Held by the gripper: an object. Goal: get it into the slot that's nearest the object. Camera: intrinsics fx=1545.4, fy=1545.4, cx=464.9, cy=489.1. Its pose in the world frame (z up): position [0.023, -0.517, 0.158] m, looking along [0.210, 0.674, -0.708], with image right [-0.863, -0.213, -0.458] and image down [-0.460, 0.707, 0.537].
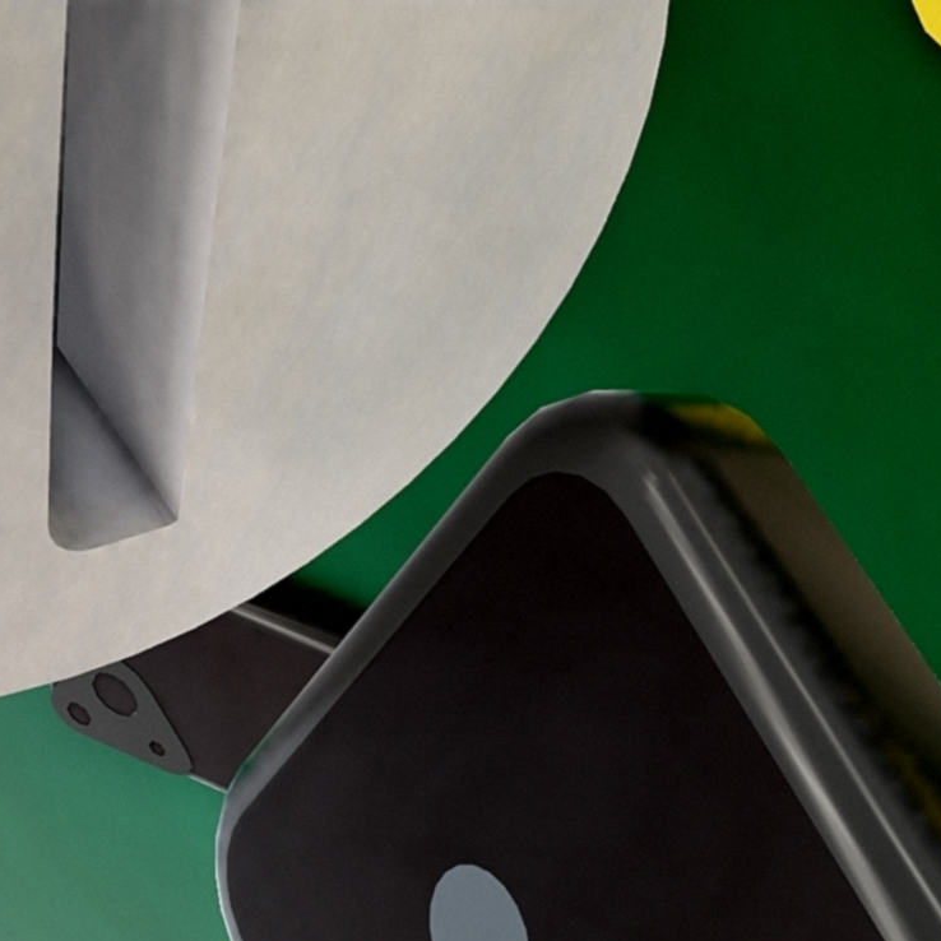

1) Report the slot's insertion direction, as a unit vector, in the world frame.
[0.89, 0.00, -0.46]

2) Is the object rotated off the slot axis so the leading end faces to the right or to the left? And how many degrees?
10° right

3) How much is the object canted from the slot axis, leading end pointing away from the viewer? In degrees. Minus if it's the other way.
-6

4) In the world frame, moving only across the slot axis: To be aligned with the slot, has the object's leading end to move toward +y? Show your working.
Move to the right ≈ 1.0 mm, along [-0.38, -0.55, -0.74]
Move away from the viewer ≈ -11.0 mm, along [-0.25, 0.84, -0.49]
y: 1.0 × -0.55 + -11.0 × 0.84 = -9.8 mm
So: no

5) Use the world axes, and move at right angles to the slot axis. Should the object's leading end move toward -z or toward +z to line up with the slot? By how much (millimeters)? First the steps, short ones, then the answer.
Move to the right ≈ 1.0 mm, along [-0.38, -0.55, -0.74]
Move away from the viewer ≈ -11.0 mm, along [-0.25, 0.84, -0.49]
z: 1.0 × -0.74 + -11.0 × -0.49 = 4.6 mm
So: 4.6 mm +z

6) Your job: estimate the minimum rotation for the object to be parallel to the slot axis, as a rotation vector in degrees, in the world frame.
[5, -5, 9]

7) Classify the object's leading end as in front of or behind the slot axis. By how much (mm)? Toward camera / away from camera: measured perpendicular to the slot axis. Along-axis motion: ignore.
11.0 mm behind

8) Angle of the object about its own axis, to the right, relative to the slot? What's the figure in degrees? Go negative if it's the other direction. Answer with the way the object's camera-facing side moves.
14

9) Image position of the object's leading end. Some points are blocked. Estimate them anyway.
(394, 608)

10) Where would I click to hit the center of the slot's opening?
(136, 244)

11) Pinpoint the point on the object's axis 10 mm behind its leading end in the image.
(475, 766)

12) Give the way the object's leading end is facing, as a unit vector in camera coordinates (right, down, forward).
[-0.44, -0.79, 0.43]

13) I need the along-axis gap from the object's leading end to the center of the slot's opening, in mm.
22.4

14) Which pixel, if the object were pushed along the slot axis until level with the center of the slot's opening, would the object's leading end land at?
(201, 357)

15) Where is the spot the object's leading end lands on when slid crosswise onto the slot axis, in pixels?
(342, 509)
